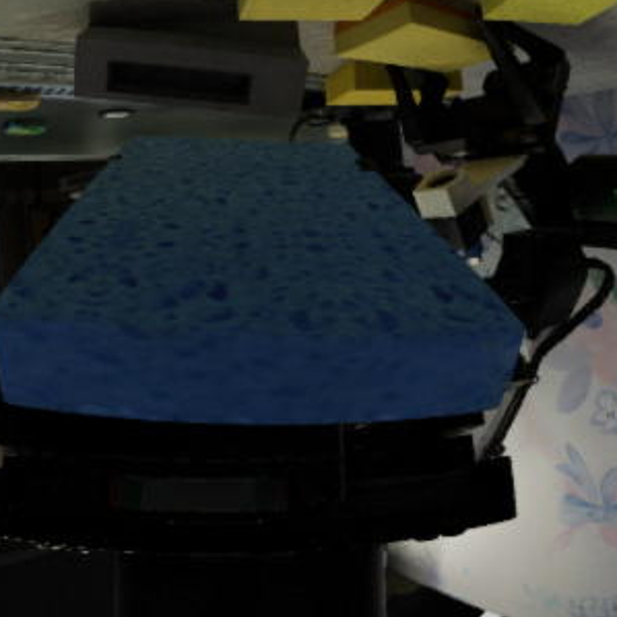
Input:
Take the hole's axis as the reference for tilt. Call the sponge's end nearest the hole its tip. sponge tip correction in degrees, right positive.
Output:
-2.0
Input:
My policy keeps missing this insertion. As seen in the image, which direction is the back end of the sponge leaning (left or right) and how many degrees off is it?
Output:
Left, 2.0 degrees
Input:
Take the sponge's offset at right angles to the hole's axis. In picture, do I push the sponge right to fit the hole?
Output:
No
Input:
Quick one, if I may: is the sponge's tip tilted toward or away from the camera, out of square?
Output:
Away
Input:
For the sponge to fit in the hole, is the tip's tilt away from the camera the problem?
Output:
Yes
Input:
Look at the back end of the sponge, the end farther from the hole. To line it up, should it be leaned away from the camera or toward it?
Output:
Away
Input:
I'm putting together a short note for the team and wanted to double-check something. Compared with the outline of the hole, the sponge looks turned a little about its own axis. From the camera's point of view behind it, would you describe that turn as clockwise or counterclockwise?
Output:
Counterclockwise
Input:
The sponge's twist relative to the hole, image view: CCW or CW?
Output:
CCW
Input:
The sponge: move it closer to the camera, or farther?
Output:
Farther
